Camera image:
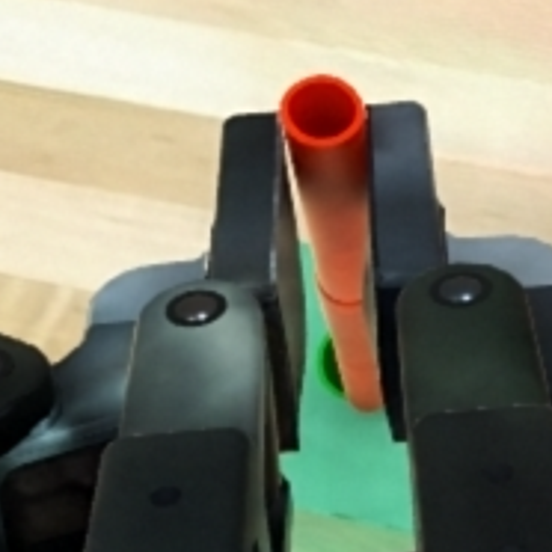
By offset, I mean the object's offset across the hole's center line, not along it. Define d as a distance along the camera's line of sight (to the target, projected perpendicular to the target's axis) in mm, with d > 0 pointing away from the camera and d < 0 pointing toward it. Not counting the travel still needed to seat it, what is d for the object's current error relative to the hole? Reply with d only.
-7
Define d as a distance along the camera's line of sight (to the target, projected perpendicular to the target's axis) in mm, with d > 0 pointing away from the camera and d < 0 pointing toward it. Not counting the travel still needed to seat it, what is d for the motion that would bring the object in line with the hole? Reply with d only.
7
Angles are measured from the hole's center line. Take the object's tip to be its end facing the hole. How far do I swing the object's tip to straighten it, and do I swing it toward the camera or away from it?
15°, toward the camera
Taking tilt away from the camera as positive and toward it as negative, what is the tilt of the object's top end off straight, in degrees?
-15°
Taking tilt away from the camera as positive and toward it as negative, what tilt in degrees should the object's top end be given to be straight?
+15°
